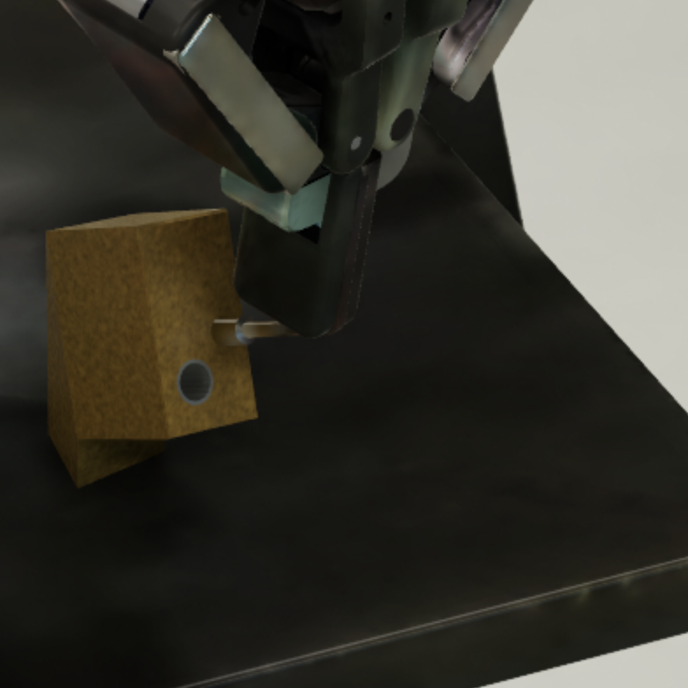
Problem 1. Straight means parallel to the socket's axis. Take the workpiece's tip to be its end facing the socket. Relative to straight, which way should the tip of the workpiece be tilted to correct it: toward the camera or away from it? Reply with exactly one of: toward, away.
away
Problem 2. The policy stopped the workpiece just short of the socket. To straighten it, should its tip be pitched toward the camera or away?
Its tip should be pitched away from the camera.
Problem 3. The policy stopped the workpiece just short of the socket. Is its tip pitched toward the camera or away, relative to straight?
Its tip is pitched toward the camera.
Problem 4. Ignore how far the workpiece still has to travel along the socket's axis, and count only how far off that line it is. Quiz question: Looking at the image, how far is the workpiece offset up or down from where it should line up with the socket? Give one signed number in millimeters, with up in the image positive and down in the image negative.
+9.4 mm
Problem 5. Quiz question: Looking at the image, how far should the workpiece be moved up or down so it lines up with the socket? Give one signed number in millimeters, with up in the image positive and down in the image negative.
-9.4 mm
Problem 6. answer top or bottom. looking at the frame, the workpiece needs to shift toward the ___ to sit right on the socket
bottom
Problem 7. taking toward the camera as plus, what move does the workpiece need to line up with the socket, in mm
+5.7 mm
